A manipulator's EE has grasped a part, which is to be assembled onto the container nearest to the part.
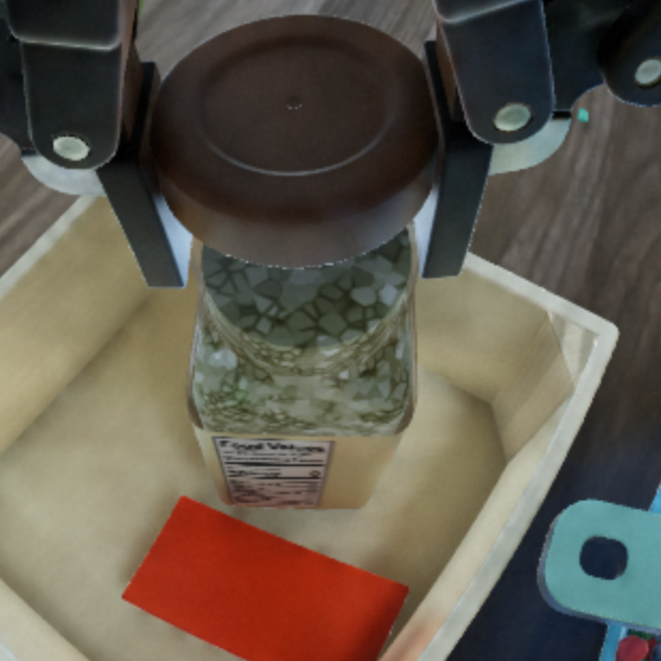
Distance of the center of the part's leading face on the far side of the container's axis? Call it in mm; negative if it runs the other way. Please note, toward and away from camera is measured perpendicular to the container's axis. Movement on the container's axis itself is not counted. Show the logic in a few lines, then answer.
Leading end at (297, 152), container at (307, 247)
Gap along the axis ≈ 8.4 mm
Pushed straight on, it lands at (298, 184)
Its miss has a component of 62.4 px away from the camera
Scale that way ≈ 5.07 px/mm
Offset = 62.4 / 5.07 = 12.3 mm
Answer: 12.3

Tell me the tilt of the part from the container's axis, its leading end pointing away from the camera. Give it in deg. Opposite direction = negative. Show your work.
If it were straight, the part would be seen about 40° from end-on
It's seen about 43° from end-on
Its rear end leans 43 - 40 = 3° away from the camera, so its leading end points towards the camera
Answer: -3

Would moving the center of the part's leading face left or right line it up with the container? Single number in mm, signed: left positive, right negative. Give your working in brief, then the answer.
Leading end at (297, 152), container at (307, 247)
Gap along the axis ≈ 8.4 mm
Pushed straight on, it lands at (298, 184)
Its miss has a component of 7.6 px left
Scale that way ≈ 6.08 px/mm
Offset = 7.6 / 6.08 = 1.2 mm
Answer: -1.2

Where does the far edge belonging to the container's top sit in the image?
(304, 155)

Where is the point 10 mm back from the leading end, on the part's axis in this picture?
(294, 106)

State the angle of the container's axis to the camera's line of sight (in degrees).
32

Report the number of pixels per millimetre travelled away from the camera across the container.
5.4

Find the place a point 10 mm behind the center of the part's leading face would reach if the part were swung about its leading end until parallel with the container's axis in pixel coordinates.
(294, 109)

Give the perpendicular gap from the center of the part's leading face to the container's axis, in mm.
12.4
